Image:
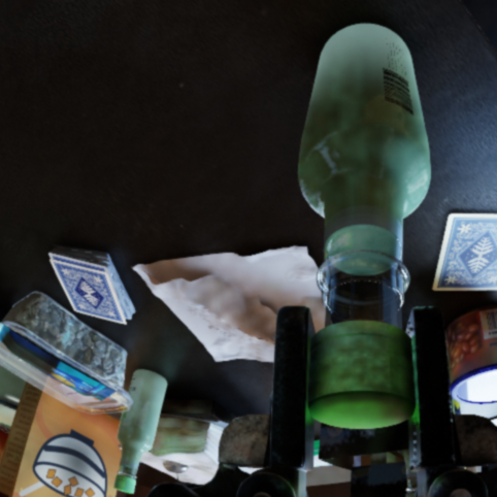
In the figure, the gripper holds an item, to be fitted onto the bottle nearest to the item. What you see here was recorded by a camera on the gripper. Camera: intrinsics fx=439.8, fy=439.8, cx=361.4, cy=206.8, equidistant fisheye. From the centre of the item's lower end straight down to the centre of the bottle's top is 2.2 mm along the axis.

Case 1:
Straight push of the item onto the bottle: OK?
Yes. It's lined up and straight, so slide it straight on.
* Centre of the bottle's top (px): [362, 339]
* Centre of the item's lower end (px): [361, 346]
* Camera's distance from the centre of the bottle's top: 11.2 cm
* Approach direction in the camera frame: [0.01, -0.68, 0.73]
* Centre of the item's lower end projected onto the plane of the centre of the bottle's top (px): [361, 339]
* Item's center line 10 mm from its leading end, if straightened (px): [360, 383]
